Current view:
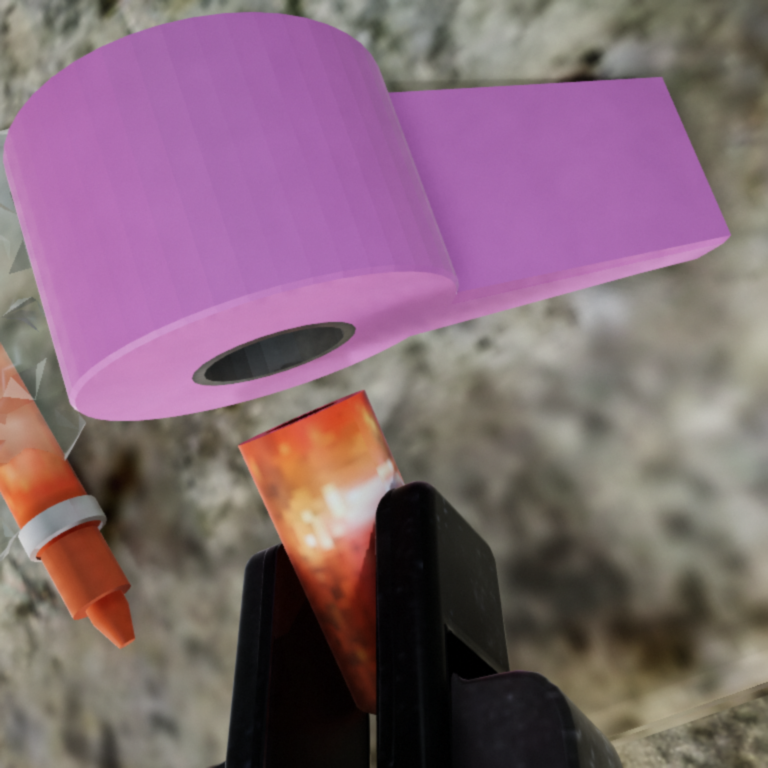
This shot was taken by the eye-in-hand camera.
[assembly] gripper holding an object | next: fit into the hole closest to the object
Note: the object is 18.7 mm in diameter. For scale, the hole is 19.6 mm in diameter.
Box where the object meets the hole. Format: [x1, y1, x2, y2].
[50, 190, 450, 590]
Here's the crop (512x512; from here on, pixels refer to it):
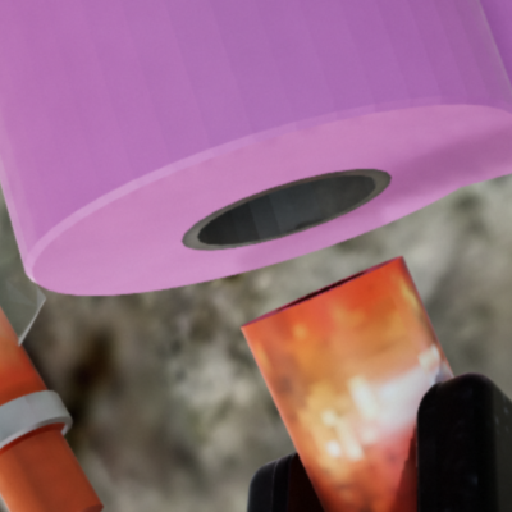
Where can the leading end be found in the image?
(322, 290)
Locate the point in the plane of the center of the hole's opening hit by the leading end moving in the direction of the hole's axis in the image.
(296, 213)
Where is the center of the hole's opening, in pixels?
(288, 211)
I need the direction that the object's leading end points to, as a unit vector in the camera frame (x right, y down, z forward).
[-0.40, -0.92, -0.04]
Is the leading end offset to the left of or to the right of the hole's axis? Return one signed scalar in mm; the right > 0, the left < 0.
0.8
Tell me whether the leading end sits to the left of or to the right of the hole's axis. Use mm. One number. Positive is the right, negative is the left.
0.8
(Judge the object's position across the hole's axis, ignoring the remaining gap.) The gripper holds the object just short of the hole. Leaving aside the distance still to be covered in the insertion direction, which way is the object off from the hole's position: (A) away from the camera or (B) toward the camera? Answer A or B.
A
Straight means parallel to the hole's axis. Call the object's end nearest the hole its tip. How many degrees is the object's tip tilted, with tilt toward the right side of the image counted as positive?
-6°
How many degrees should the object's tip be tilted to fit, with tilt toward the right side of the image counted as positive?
6°
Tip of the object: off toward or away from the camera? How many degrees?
Toward, 10°
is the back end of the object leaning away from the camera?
yes
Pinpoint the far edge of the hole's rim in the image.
(295, 230)
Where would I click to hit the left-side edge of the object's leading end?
(240, 327)
